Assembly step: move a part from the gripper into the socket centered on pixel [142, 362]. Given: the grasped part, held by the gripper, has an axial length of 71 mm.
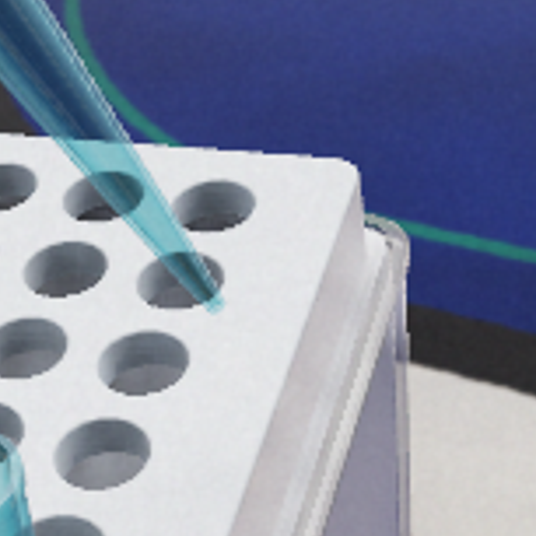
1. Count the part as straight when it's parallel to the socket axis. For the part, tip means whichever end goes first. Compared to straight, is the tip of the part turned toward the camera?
Yes
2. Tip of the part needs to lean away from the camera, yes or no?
Yes
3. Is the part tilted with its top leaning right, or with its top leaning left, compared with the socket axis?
left
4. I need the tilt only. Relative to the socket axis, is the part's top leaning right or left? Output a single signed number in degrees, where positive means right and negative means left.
-24
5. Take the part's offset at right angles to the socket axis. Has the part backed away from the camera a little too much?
No
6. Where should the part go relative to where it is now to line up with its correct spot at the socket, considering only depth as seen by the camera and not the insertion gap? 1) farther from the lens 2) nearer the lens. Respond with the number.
1
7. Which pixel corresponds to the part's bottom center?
(217, 307)
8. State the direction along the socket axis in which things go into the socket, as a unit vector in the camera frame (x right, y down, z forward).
[0.17, 0.77, 0.61]
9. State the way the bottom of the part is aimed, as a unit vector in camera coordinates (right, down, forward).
[0.55, 0.68, 0.48]
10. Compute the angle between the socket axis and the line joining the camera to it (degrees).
48°
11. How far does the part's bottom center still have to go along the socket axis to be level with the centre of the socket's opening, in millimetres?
9.2 mm
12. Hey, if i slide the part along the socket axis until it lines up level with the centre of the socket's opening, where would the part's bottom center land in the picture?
(230, 396)
